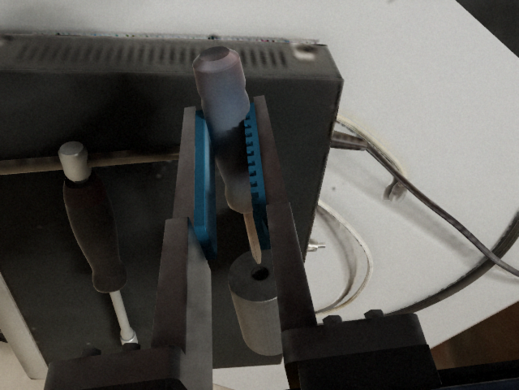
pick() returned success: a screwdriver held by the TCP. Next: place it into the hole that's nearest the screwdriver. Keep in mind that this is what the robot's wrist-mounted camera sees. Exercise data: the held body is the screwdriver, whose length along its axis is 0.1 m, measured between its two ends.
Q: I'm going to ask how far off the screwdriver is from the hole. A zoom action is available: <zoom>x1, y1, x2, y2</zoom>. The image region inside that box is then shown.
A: <zoom>200, 210, 300, 310</zoom>
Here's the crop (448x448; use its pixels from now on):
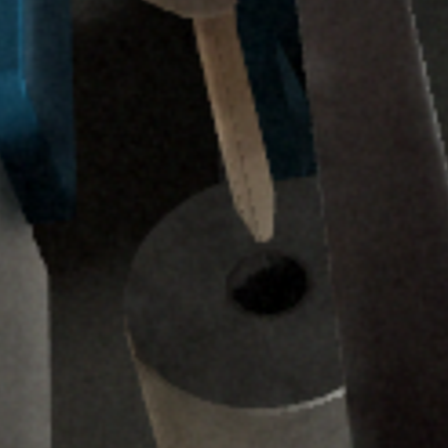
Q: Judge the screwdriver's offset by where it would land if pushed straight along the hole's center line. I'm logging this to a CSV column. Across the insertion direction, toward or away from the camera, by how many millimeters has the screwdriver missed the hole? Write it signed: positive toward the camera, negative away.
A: -2.3
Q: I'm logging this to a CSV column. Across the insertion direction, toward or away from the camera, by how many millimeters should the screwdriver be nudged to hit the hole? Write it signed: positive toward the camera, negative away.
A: 2.3
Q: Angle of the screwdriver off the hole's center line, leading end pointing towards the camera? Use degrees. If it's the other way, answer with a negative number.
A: -1
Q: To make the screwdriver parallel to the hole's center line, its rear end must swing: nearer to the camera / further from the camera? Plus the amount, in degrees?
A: 1° further
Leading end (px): (262, 236)
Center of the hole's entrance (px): (269, 284)
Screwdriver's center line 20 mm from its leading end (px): (233, 105)
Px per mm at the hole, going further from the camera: 7.9
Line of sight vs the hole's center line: 38°
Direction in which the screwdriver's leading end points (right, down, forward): [0.13, 0.71, 0.69]
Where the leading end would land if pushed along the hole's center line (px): (268, 265)
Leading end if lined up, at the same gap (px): (264, 255)
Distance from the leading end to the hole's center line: 2.3 mm
